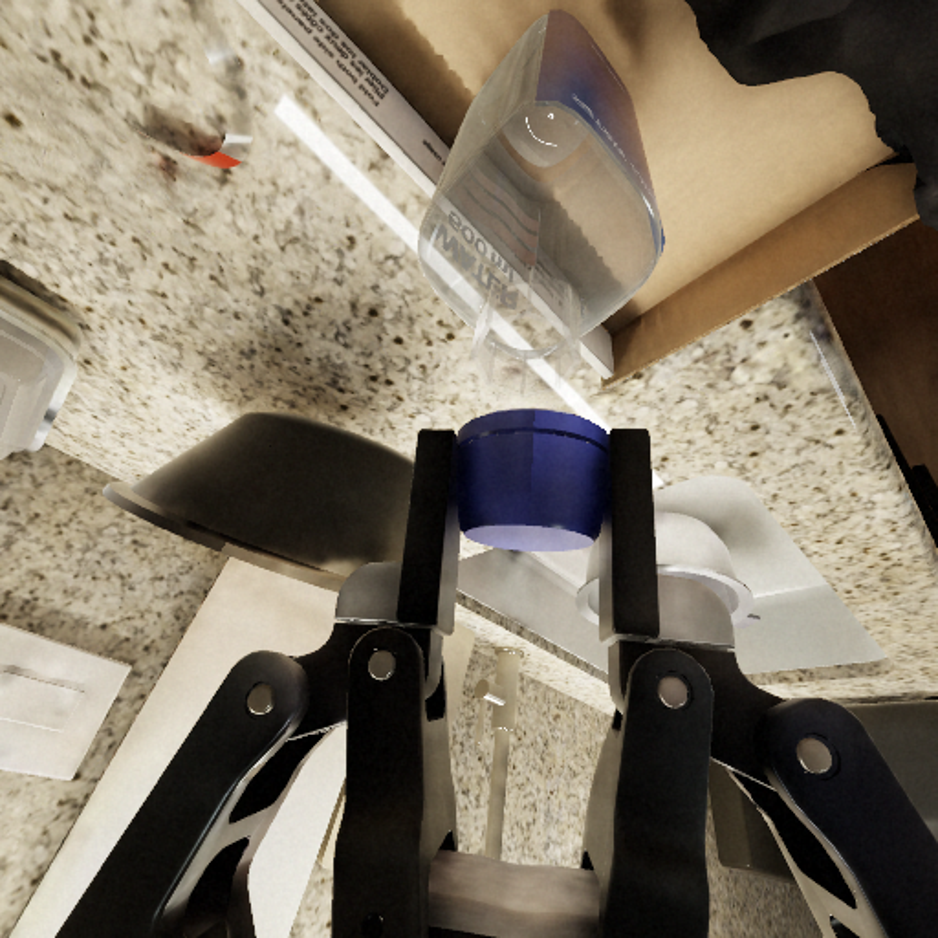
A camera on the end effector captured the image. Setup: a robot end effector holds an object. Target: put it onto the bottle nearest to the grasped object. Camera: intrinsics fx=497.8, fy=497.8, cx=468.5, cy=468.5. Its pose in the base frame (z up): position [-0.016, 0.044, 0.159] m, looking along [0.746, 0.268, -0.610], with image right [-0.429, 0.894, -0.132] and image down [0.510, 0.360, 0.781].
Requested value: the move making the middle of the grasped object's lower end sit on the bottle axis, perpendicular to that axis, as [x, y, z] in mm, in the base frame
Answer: [0.4, -3.3, 0.0]
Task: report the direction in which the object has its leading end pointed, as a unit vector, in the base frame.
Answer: [-0.28, -0.18, -0.94]
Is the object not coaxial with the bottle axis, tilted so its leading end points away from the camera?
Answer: No
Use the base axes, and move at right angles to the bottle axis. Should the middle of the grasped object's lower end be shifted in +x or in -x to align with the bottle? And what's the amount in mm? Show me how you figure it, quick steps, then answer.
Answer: Move right ≈ -3.1 mm, along [-0.46, 0.89, 0.00]
Move away from the camera ≈ -1.2 mm, along [0.89, 0.46, 0.00]
x: -3.1 × -0.46 + -1.2 × 0.89 = 0.4 mm
=> +x, 0.4 mm
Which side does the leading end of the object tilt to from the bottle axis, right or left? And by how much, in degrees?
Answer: Left, 2 deg
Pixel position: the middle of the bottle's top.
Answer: (524, 358)
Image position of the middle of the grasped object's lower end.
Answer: (531, 438)
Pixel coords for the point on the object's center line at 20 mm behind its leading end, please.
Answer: (527, 532)
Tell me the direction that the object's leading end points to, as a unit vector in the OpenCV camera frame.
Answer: [0.09, -0.94, 0.32]
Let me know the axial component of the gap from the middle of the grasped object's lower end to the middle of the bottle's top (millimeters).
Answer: 24.1 mm
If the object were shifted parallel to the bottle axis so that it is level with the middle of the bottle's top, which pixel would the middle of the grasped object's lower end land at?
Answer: (537, 363)
